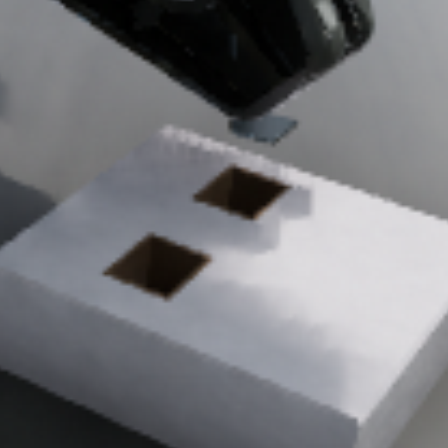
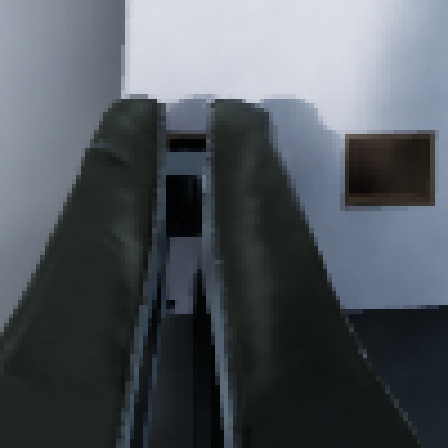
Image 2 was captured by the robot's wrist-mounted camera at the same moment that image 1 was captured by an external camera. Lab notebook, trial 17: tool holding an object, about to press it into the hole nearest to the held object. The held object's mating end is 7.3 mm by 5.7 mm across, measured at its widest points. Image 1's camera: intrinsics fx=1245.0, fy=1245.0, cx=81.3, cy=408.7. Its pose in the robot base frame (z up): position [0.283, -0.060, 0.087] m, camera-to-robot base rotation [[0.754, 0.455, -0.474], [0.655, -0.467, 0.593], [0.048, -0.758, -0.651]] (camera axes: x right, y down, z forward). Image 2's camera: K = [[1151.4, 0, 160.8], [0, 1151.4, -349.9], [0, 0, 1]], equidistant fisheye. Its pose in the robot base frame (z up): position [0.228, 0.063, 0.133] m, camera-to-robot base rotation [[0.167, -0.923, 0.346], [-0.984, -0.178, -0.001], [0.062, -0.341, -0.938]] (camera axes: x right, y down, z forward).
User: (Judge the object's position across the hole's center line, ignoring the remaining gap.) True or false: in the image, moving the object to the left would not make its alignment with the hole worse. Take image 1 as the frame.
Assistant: True
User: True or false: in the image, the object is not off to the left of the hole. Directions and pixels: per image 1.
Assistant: True
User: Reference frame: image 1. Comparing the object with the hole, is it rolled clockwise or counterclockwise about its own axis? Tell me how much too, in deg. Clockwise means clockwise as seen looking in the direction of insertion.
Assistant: Counterclockwise, 2 degrees
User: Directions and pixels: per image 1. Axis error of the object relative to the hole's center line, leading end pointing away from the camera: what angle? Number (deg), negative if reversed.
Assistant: -6
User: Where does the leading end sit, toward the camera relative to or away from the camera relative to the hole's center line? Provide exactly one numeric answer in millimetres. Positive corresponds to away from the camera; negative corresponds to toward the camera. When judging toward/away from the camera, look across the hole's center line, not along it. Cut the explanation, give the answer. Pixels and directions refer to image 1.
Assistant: 3.1
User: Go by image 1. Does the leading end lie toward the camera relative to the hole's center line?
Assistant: No
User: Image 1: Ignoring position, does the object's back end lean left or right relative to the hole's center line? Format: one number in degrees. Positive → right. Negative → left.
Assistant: -4
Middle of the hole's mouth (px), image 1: (242, 192)
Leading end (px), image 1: (264, 130)
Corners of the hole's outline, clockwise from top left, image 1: (197, 197), (233, 167), (286, 186), (252, 218)
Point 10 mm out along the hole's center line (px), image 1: (254, 112)
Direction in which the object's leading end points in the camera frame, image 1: [-0.01, 0.83, 0.56]
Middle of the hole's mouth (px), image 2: (210, 171)
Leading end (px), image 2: (182, 177)
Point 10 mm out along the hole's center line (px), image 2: (221, 181)
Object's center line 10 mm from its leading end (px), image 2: (182, 199)
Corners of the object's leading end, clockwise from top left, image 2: (144, 150), (220, 149), (220, 203), (145, 203)
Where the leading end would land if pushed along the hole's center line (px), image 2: (177, 170)
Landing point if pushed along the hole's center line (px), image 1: (256, 180)
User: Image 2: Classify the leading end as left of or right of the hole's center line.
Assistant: Left
